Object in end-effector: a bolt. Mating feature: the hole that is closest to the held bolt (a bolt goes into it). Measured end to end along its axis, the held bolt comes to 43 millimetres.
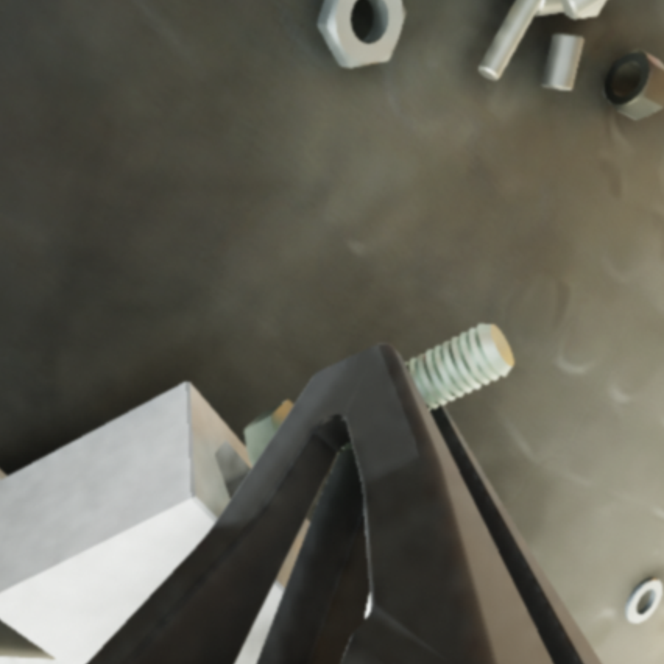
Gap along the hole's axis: 6.6 mm
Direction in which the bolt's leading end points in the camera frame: [-0.79, 0.40, 0.47]
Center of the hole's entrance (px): (242, 485)
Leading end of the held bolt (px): (271, 458)
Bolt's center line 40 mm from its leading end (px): (483, 354)
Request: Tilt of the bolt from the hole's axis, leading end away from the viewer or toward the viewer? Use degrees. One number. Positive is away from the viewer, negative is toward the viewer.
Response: 14.8
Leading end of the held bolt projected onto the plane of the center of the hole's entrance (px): (237, 474)
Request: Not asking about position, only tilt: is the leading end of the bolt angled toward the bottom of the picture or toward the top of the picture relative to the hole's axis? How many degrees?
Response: Up, 0.4°
